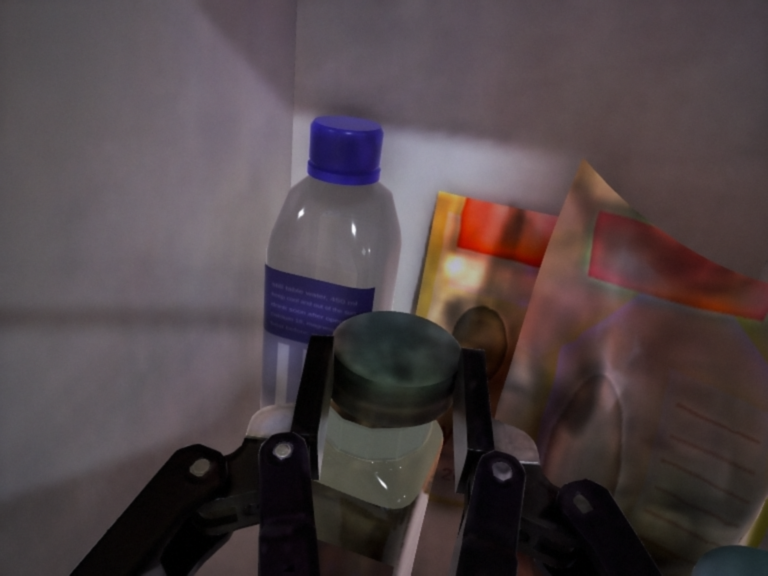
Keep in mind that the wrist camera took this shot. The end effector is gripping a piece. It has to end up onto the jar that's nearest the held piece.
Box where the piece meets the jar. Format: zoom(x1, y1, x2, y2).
zoom(240, 290, 490, 540)
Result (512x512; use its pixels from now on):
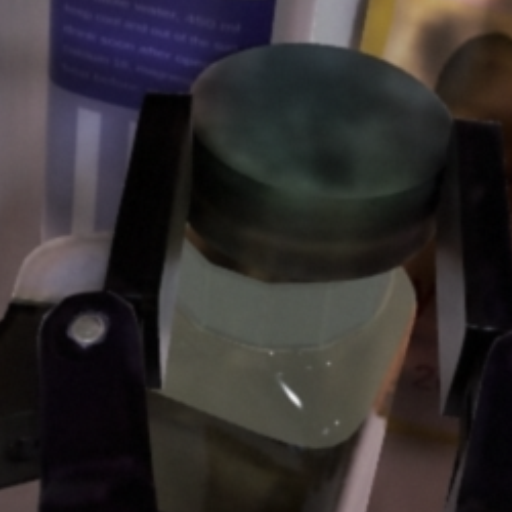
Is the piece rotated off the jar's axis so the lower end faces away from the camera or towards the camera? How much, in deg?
0°
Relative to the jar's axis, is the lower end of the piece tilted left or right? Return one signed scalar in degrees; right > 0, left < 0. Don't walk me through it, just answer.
-1
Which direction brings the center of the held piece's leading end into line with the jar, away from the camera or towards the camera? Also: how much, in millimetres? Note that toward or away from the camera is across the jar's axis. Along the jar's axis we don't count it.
3.3 mm towards
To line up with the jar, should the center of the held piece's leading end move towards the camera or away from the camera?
Towards
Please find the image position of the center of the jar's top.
(281, 208)
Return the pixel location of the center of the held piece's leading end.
(307, 189)
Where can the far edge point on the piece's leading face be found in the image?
(316, 116)
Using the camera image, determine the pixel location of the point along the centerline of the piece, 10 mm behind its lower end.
(315, 140)
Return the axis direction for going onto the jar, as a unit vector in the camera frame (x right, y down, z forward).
[-0.11, 0.88, 0.46]
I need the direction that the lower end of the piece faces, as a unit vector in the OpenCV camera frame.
[-0.13, 0.88, 0.45]
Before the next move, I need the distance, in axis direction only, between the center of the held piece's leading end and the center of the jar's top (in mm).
2.1
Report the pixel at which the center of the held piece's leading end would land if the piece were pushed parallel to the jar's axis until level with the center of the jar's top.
(306, 199)
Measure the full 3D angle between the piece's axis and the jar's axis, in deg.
1
